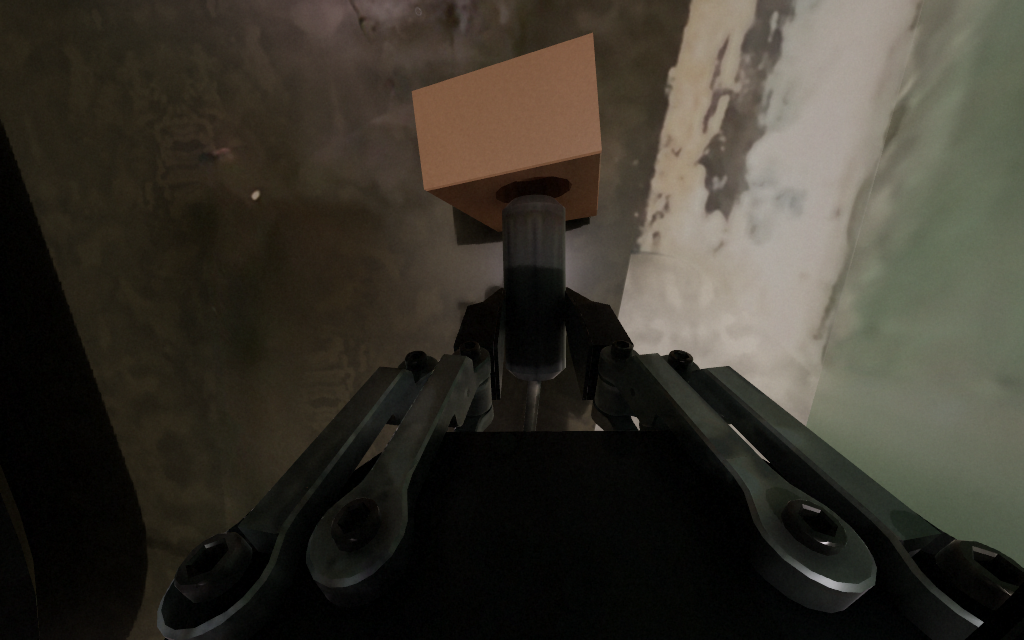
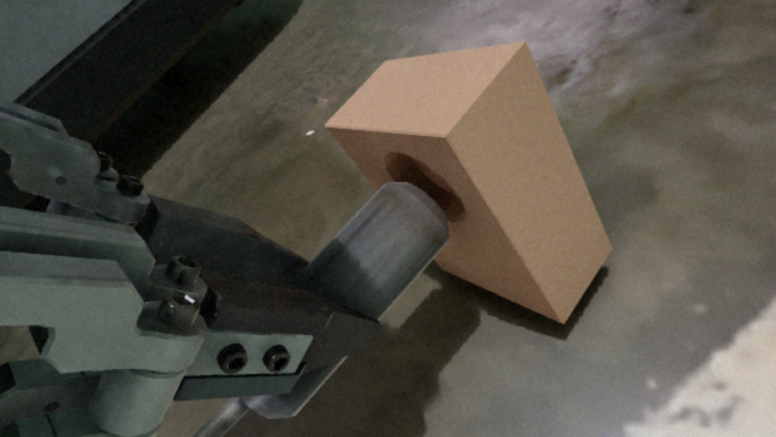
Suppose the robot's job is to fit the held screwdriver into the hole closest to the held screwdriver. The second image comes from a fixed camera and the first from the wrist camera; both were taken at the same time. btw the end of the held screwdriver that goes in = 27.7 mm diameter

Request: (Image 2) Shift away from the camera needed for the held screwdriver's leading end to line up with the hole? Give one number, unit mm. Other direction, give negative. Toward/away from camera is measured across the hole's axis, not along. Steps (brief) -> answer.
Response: Image 2: leading end at [425, 203], hole at [423, 188]
Image 1: leading end at [533, 201], hole at [533, 192]
Let g be the gap along the axis, d the offset away from image 2's camera, and s the offset to the right in image 2
s ≈ 3.3 mm
In image 2 it looks 3.3 mm out along the axis: 0.94 g + 0.35 d = 3.3
In image 1 it looks -0.1 mm across the axis (right is positive): -0.69 d + 0.72 s = -0.1
Solving: g = 2.2 mm, d = 3.6 mm
=> -3.6

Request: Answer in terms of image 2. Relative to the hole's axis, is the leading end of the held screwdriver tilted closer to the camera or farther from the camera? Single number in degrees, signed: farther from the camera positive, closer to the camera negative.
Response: -5

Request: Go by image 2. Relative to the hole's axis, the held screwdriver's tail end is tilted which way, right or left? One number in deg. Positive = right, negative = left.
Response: -4
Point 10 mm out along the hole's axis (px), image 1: [535, 216]
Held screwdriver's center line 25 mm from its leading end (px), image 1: [533, 259]
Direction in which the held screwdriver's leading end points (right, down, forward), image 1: [0.00, -0.99, -0.11]
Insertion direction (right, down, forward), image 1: [-0.10, -0.99, -0.09]
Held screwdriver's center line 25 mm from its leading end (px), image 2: [372, 260]
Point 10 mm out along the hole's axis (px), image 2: [404, 212]
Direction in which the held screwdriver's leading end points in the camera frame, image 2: [0.68, -0.71, 0.17]
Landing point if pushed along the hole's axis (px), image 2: [429, 198]
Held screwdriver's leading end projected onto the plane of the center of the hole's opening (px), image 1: [533, 195]

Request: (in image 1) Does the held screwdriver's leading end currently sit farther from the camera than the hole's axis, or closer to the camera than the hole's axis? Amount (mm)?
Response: 4.9 mm farther

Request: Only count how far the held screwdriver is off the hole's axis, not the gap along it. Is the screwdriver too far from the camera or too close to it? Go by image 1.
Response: Too far from the camera, by 4.9 mm.
